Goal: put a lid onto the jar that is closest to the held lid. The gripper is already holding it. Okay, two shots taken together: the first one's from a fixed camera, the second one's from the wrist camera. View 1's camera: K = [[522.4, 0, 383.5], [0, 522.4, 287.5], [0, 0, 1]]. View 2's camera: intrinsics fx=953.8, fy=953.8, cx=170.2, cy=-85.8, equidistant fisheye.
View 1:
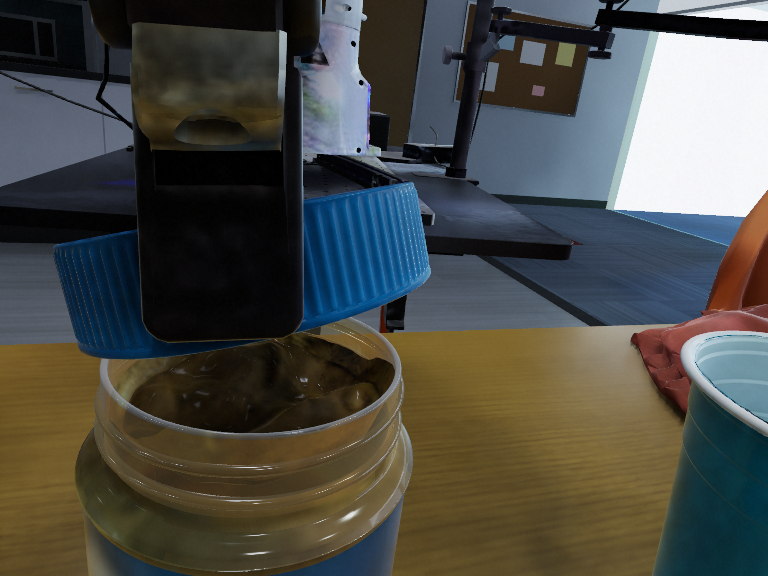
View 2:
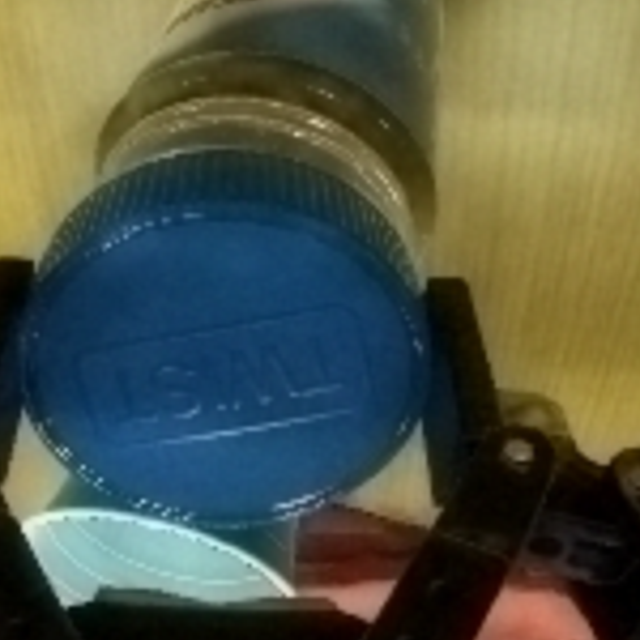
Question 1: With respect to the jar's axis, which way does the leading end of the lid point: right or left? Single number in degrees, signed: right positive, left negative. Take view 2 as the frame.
-8

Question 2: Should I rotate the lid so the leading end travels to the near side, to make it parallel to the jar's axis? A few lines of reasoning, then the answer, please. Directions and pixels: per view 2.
Leading end at (225, 323)
10 mm back along its center line: (224, 354)
If it were straight, that would be at (212, 363)
The difference has a component of 9.6 px to the near side
At about 3.46 px/mm, that's 9.6 / 3.46 = 2.8 mm
Its tail end leans asin(2.8 / 10) = 16° that way, so its leading end points to the far side
So: Yes

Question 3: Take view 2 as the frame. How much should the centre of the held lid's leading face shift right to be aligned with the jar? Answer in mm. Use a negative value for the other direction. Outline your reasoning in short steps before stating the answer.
Leading end at (225, 323), jar at (237, 277)
Gap along the axis ≈ 12.3 mm
Pushed straight on, it lands at (239, 279)
Its miss has a component of 3.3 px right
Scale that way ≈ 5.12 px/mm
Offset = 3.3 / 5.12 = 0.6 mm
So: -0.6
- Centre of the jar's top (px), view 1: (260, 350)
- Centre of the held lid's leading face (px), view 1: (265, 299)
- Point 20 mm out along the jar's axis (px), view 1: (264, 265)
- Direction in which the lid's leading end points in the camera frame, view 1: [0.17, 0.97, 0.19]
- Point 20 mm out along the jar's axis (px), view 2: (212, 351)
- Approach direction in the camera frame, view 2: [0.27, -0.38, 0.88]
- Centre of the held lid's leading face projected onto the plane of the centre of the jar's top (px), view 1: (263, 349)
